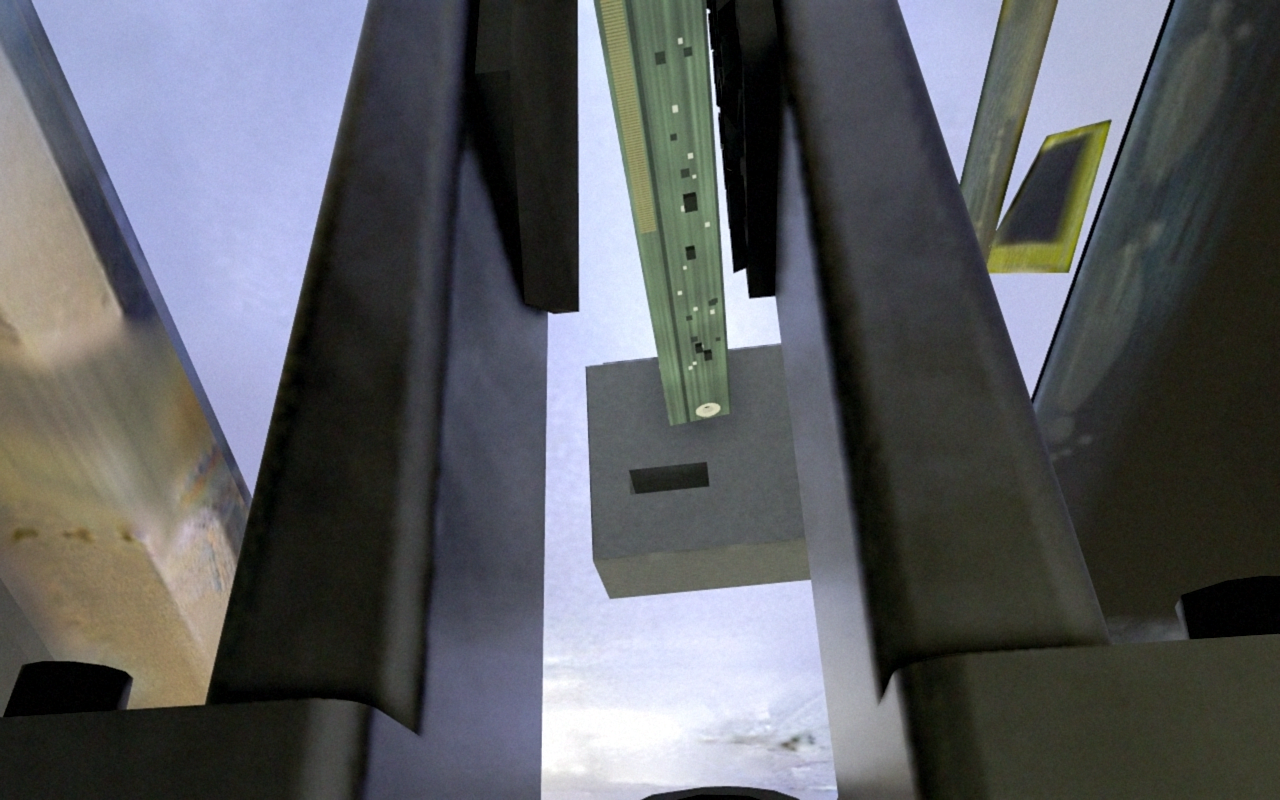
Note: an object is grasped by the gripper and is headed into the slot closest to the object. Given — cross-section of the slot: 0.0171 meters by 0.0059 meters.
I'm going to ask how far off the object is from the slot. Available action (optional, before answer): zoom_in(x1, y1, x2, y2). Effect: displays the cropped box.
zoom_in(600, 320, 860, 580)
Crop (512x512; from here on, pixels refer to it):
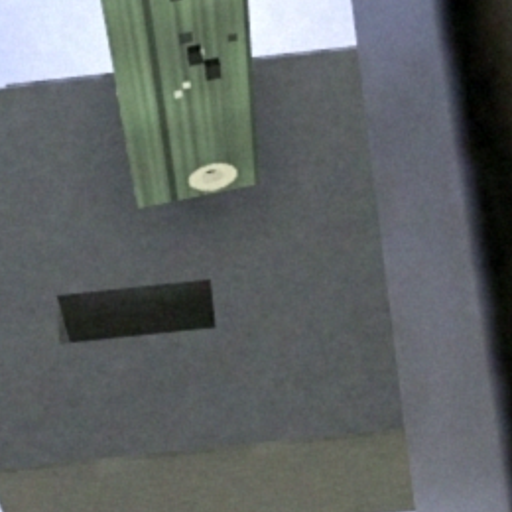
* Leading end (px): x=197, y=191
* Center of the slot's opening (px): x=135, y=311
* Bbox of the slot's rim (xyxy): [56, 279, 216, 344]
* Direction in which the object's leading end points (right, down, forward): [0.11, 0.49, 0.86]
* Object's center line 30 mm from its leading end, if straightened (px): x=175, y=22
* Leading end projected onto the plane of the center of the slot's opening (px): x=211, y=296
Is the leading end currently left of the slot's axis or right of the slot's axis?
Right
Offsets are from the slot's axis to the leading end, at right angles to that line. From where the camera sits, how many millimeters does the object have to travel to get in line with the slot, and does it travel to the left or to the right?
8.4 mm, to the left
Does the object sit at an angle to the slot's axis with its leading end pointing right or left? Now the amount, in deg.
0°
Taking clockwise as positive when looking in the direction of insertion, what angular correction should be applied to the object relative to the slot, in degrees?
6°
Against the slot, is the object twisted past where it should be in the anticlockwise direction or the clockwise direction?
anticlockwise
